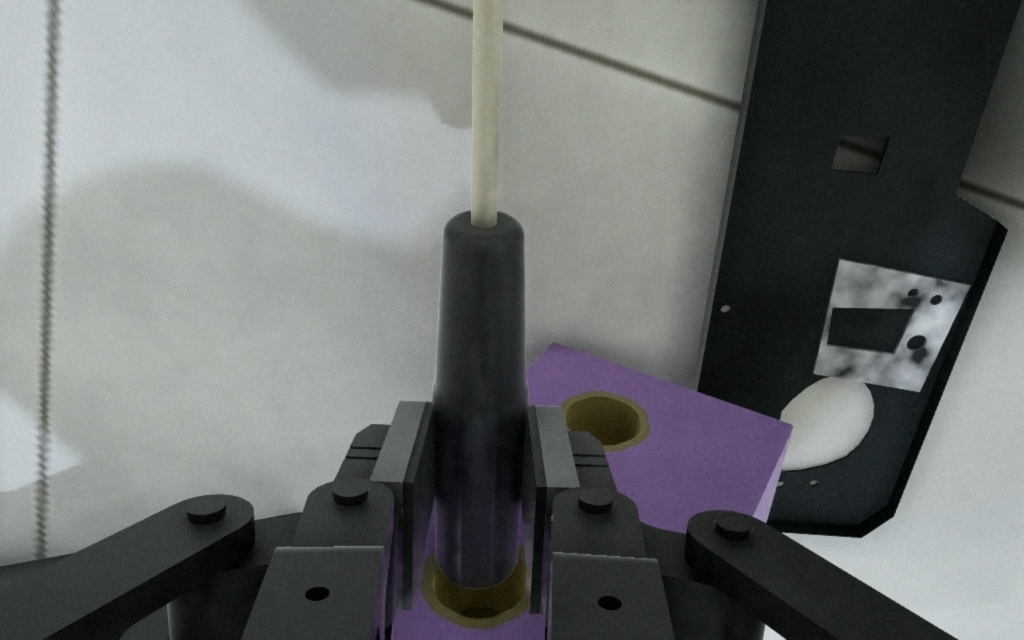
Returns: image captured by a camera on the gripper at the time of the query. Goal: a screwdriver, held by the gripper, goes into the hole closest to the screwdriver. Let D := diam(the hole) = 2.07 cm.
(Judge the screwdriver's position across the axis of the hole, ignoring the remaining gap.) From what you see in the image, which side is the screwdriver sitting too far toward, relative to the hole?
The left
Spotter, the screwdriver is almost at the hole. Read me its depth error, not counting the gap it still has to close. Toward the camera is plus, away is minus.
-3.2 mm
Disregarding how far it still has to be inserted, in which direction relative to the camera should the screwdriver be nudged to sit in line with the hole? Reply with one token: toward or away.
toward
